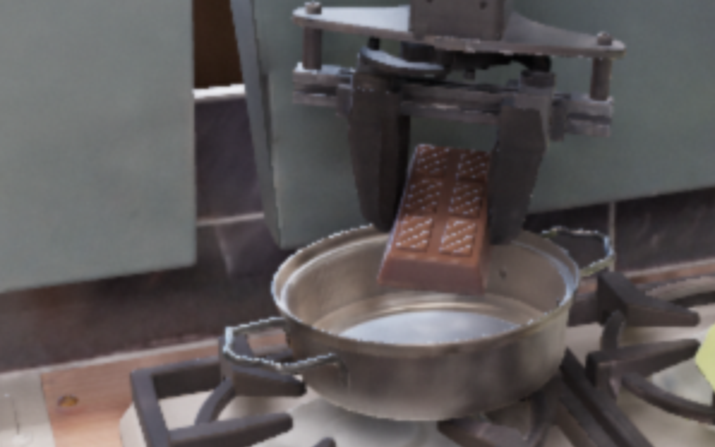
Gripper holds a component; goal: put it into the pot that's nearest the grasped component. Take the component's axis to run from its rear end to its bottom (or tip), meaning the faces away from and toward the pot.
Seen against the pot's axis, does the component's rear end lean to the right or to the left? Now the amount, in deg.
3 degrees right
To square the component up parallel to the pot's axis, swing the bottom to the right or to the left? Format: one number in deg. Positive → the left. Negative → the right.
-3
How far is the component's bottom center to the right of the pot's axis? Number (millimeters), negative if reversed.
6.5
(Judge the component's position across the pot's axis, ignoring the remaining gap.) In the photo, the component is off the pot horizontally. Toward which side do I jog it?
The left side
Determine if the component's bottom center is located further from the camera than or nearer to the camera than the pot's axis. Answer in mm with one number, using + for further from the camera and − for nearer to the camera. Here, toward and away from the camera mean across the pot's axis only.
9.4
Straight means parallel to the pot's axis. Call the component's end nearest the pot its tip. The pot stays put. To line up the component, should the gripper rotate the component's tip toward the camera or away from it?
Rotate the tip 13° toward the camera.
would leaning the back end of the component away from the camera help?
yes
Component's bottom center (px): (444, 228)
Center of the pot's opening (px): (426, 277)
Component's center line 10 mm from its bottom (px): (445, 203)
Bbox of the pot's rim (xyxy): [276, 220, 575, 344]
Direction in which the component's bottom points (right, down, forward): [-0.06, 0.75, 0.65]
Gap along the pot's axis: 12.6 mm
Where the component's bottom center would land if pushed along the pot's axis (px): (446, 264)
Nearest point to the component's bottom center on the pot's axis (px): (424, 240)
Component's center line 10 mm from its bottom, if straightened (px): (443, 199)
